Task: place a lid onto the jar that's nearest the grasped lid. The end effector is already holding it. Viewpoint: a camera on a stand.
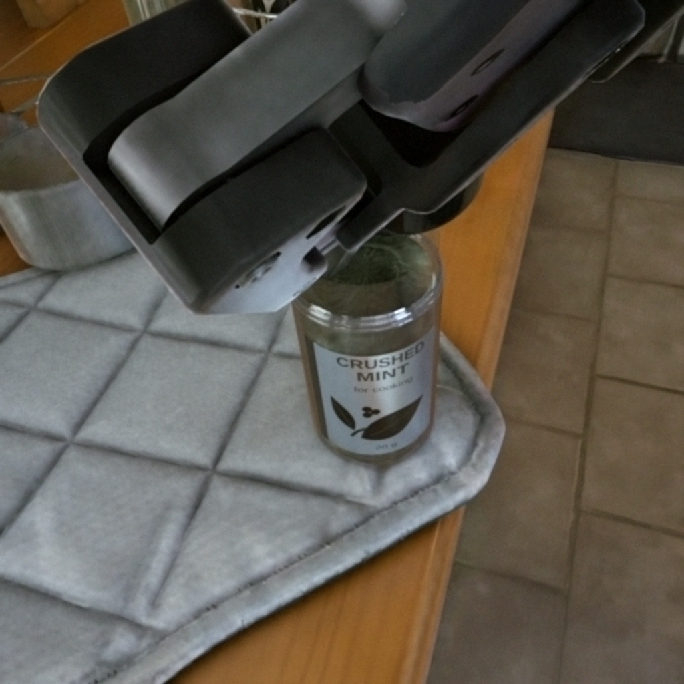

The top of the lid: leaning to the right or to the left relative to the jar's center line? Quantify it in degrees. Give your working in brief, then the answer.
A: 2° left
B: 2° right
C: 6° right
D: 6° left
Bottom at (394, 160)
10 mm back along its center line: (395, 132)
If it were straight, that would be at (393, 123)
The difference has a component of 1.3 px to the right
At about 4.24 px/mm, that's 1.3 / 4.24 = 0.3 mm
Its top leans asin(0.3 / 10) = 2° that way, so its bottom points to the left
So: B
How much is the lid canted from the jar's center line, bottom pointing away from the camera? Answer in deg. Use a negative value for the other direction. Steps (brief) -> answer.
Bottom at (394, 160)
10 mm back along its center line: (395, 132)
If it were straight, that would be at (393, 123)
The difference has a component of 7.0 px nearer to the camera
At about 2.28 px/mm, that's 7.0 / 2.28 = 3.1 mm
Its top leans asin(3.1 / 10) = 18° that way, so its bottom points further from the camera
So: 18
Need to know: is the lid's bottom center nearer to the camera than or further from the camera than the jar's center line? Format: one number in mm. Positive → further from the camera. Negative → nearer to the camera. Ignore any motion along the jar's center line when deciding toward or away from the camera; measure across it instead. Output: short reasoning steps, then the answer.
Bottom at (394, 160), jar at (362, 234)
Gap along the axis ≈ 17.5 mm
Pushed straight on, it lands at (395, 216)
Its miss has a component of 16.7 px further from the camera
Scale that way ≈ 2.39 px/mm
Offset = 16.7 / 2.39 = 7.0 mm
So: 7.0
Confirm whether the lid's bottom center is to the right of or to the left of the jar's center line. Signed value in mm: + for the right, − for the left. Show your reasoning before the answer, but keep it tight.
Bottom at (394, 160), jar at (362, 234)
Gap along the axis ≈ 17.5 mm
Pushed straight on, it lands at (395, 216)
Its miss has a component of 33.0 px to the right
Scale that way ≈ 3.75 px/mm
Offset = 33.0 / 3.75 = 8.8 mm
So: 8.8
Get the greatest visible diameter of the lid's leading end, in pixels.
181 px
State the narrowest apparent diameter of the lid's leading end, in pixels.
146 px
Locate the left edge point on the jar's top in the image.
(286, 238)
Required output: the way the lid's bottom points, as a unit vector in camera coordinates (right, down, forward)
[0.04, 0.39, 0.92]
